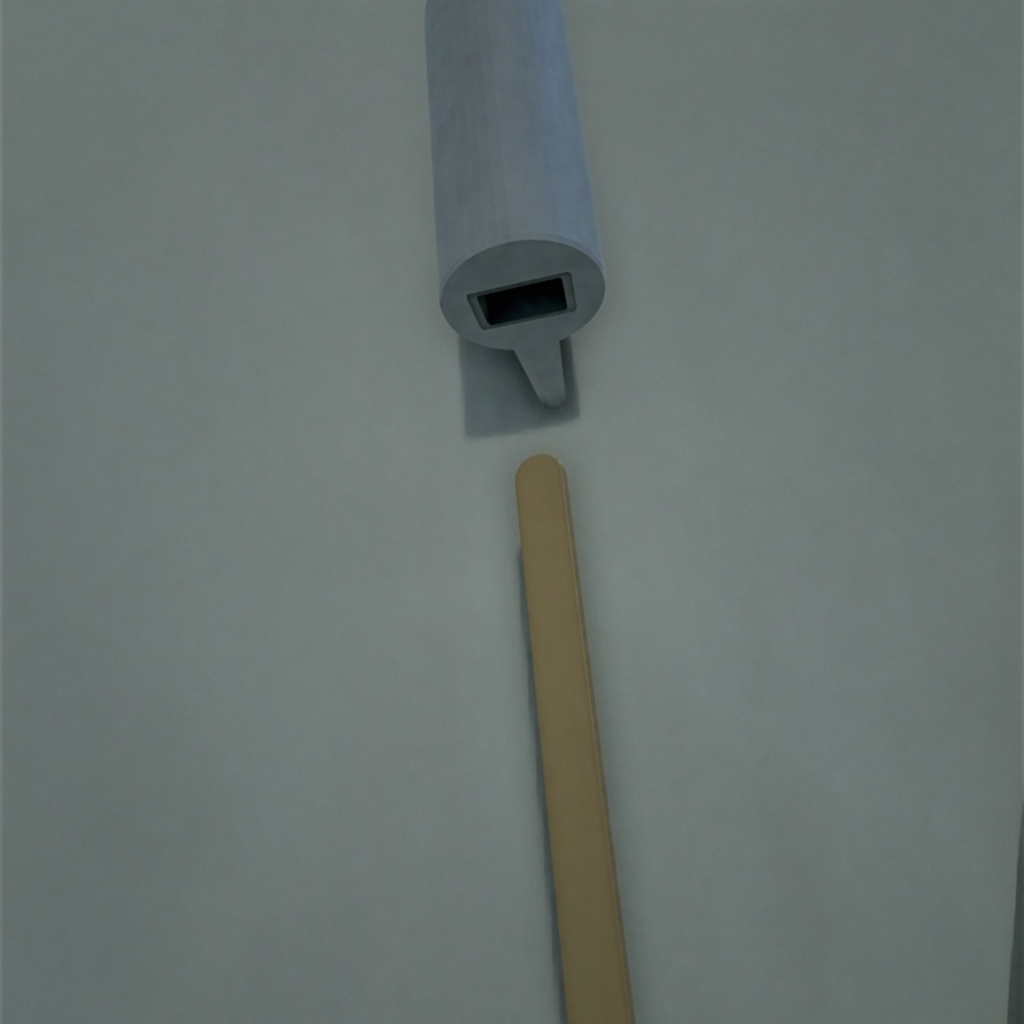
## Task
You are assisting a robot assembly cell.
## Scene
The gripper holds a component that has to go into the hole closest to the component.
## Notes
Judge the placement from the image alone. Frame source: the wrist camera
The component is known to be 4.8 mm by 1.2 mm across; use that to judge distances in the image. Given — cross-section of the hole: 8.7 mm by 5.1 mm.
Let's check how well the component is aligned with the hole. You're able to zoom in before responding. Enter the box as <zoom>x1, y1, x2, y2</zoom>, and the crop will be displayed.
<zoom>160, 240, 780, 860</zoom>
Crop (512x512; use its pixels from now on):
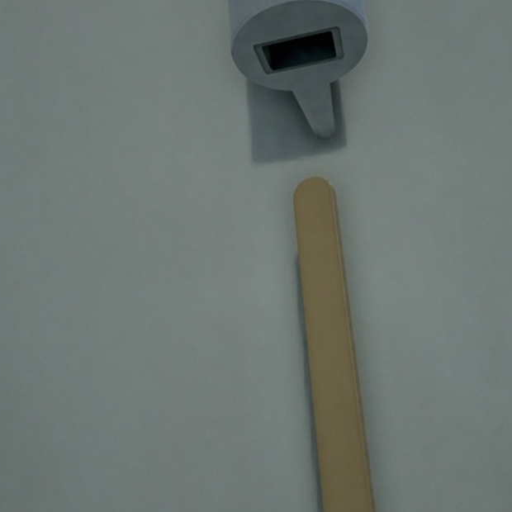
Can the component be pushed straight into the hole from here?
Not yet. Twist the component 13° clockwise, as seen from its back end. Then push it straight in.
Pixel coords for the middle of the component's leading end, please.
(312, 178)
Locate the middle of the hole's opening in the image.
(299, 51)
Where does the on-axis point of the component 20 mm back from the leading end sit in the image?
(332, 362)
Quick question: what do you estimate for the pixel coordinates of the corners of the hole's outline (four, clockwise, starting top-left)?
(260, 46), (332, 30), (336, 57), (271, 71)
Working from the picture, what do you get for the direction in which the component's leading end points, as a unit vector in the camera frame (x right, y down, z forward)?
[-0.09, -0.96, 0.27]
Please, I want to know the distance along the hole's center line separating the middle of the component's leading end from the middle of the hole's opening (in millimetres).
17.0
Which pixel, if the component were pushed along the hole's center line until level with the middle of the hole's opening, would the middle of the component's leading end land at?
(298, 51)
